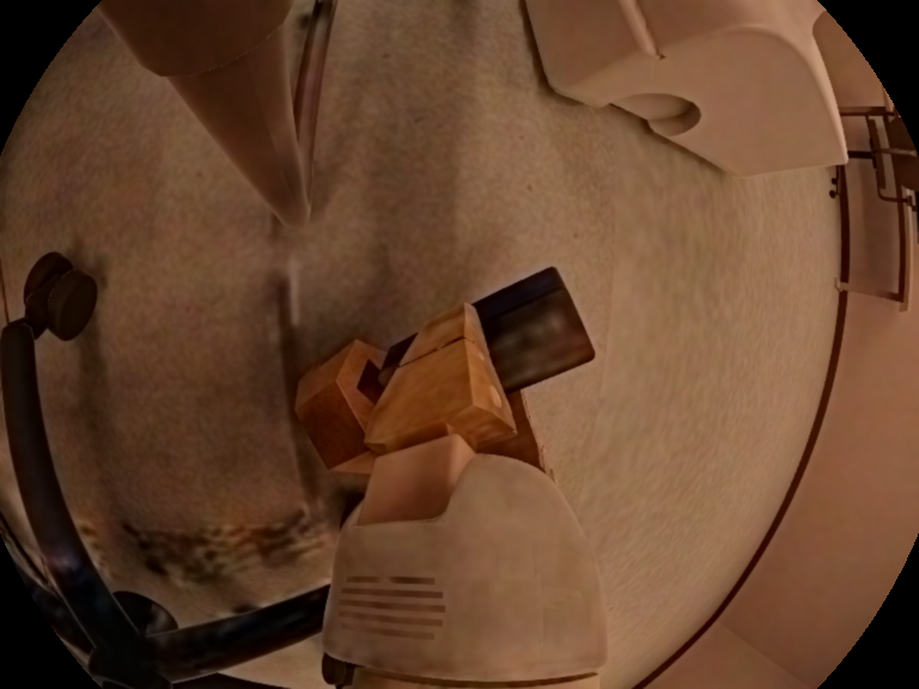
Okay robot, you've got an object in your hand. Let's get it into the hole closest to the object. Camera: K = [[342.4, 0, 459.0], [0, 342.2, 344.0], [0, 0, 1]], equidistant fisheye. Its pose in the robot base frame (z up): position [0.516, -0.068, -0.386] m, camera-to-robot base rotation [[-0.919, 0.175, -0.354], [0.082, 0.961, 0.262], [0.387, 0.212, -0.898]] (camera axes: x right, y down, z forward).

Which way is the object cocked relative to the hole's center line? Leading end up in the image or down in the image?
up
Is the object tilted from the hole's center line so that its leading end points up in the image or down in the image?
up
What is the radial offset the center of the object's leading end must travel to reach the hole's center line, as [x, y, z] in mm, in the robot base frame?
[-2.1, -0.1, -3.0]
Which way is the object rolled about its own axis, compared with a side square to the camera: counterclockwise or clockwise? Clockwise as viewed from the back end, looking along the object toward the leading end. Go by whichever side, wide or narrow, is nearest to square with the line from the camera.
counterclockwise
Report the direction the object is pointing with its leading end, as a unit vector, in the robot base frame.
[0.73, 0.40, -0.55]
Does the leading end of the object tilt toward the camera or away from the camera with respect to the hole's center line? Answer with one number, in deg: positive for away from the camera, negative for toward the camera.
0
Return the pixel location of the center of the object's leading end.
(403, 388)
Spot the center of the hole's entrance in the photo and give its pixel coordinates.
(388, 396)
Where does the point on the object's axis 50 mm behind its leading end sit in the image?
(468, 360)
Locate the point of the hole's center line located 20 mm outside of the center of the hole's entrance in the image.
(409, 384)
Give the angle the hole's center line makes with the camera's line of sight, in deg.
55°
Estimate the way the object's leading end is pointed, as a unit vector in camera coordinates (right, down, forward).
[-0.85, 0.40, 0.34]
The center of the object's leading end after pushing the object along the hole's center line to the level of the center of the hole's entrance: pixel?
(386, 398)
